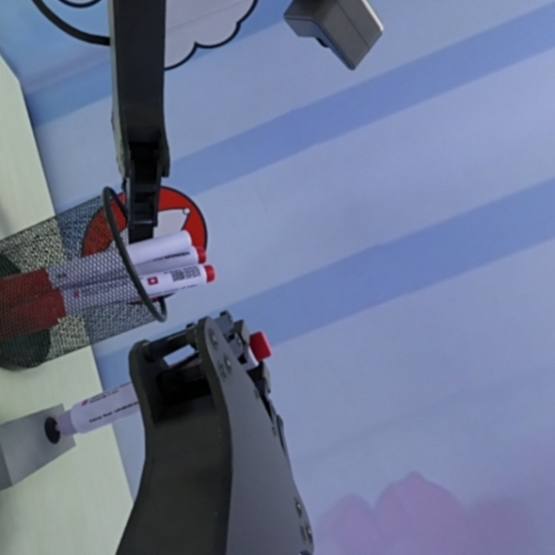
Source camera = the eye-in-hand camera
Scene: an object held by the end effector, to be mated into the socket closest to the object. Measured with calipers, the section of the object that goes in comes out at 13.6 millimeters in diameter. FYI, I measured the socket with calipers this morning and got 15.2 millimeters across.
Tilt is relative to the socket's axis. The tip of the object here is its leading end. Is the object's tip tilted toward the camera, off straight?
No.
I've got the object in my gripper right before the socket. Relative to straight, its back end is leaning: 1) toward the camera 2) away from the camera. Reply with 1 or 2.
1
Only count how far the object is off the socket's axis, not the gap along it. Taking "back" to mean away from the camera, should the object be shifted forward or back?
forward
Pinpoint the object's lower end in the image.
(56, 428)
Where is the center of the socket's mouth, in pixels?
(52, 430)
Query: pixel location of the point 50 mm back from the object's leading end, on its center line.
(133, 396)
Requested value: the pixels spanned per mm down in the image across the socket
1.9
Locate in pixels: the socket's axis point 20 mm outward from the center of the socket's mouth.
(85, 417)
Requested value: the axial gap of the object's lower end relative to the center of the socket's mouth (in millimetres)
1 mm
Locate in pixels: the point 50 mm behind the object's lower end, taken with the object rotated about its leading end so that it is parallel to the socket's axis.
(139, 396)
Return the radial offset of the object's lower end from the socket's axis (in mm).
2 mm
